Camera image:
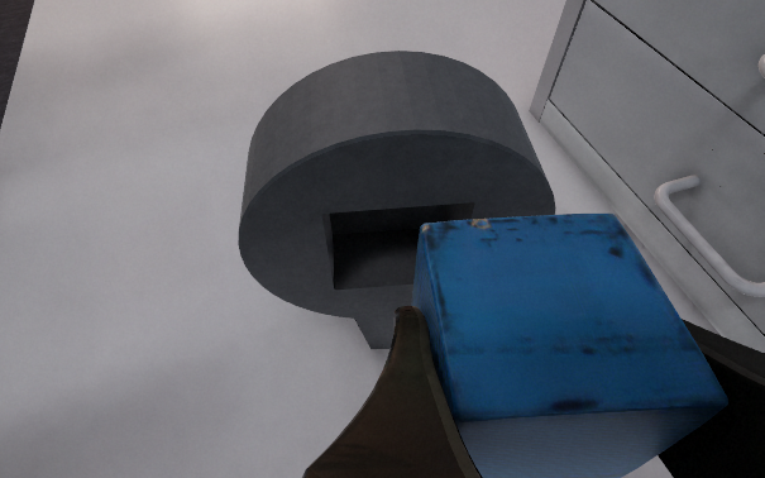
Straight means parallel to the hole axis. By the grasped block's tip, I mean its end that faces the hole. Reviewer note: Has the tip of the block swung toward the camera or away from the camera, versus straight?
The tip has swung 6.0° away from the camera.
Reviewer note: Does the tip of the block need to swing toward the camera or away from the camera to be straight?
The tip needs to swing 6.0° toward the camera.
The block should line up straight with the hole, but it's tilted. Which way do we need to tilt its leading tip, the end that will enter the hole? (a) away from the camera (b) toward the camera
b
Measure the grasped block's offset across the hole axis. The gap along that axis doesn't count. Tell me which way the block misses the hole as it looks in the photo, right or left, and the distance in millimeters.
Right, 31.2 millimeters
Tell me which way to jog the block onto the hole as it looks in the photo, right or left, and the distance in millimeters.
Left, 31.2 millimeters
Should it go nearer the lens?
No
